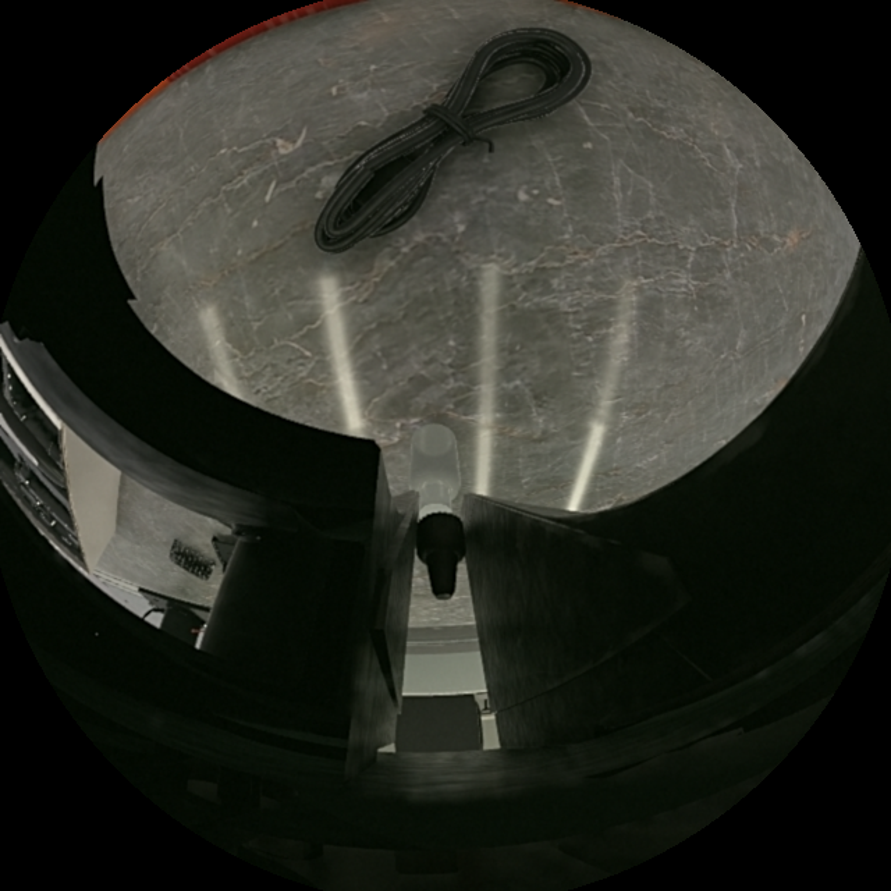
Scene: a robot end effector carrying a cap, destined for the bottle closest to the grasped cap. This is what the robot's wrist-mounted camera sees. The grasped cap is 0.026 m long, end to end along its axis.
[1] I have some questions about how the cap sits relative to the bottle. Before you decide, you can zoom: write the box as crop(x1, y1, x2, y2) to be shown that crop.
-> crop(340, 410, 520, 590)
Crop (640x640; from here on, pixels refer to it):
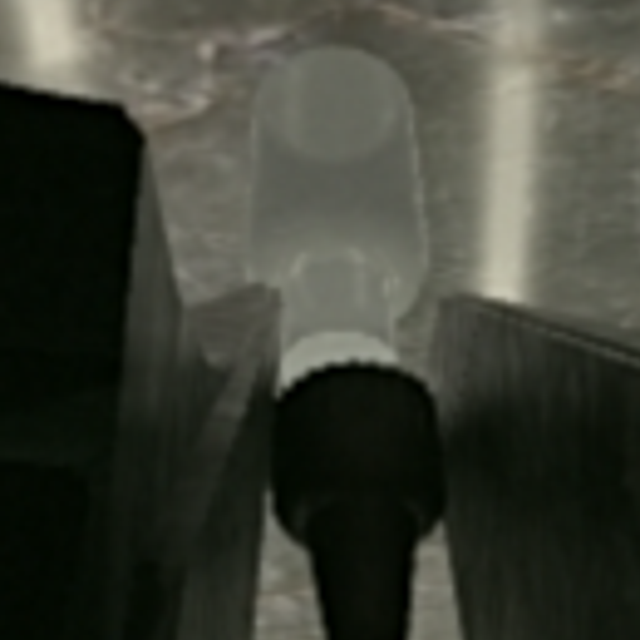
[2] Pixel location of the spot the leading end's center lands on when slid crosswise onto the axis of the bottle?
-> [341, 440]
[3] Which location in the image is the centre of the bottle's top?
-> [339, 369]
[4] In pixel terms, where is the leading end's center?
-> [354, 411]
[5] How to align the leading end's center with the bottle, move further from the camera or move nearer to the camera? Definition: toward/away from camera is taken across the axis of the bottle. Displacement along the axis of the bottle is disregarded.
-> further
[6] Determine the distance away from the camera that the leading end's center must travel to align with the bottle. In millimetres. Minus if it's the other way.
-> 4.4
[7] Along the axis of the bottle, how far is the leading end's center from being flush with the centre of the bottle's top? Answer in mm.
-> 8.7 mm
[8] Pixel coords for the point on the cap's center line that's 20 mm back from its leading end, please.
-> [365, 604]
